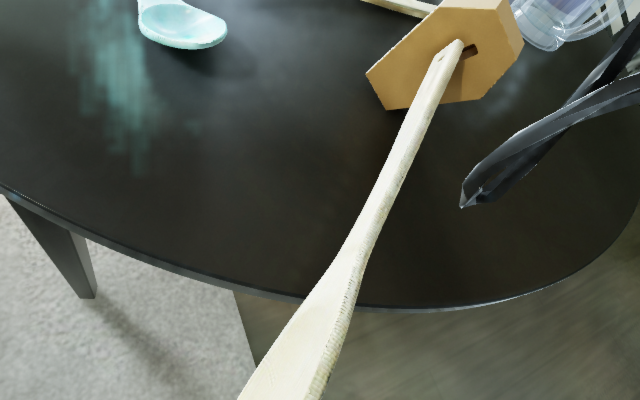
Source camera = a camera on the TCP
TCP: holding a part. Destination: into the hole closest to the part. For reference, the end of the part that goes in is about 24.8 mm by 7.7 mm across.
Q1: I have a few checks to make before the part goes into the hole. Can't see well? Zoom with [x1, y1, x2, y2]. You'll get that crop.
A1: [390, 0, 520, 130]
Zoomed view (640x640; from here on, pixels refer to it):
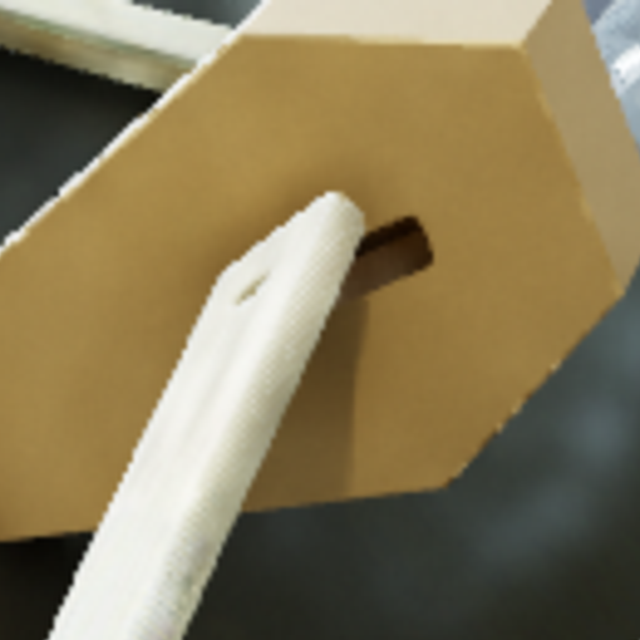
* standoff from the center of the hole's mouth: 3.7 mm
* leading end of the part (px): [294, 243]
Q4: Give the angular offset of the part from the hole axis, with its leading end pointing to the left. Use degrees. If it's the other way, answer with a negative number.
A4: 4
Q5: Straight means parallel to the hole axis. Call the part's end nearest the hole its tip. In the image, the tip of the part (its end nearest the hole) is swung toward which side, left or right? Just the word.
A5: left
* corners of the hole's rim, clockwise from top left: [259, 282], [416, 211], [438, 263], [282, 330]
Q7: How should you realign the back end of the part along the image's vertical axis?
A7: Tilt it up
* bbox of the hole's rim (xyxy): [259, 211, 438, 330]
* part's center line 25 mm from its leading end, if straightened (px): [241, 313]
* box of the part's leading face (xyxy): [231, 190, 361, 294]
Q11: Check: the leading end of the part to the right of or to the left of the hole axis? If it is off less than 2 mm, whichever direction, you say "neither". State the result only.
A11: left
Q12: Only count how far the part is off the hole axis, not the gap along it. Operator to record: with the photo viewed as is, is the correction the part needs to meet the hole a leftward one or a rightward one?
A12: Rightward
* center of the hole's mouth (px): [346, 272]
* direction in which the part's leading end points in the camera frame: [0.45, -0.75, 0.49]
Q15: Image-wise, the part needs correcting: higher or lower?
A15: Lower
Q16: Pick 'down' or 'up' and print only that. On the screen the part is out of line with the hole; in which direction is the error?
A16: up
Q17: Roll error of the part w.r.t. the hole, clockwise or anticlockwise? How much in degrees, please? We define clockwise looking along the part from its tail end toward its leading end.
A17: 13° anticlockwise
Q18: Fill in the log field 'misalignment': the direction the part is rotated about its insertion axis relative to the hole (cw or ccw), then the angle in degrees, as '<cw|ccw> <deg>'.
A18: ccw 13
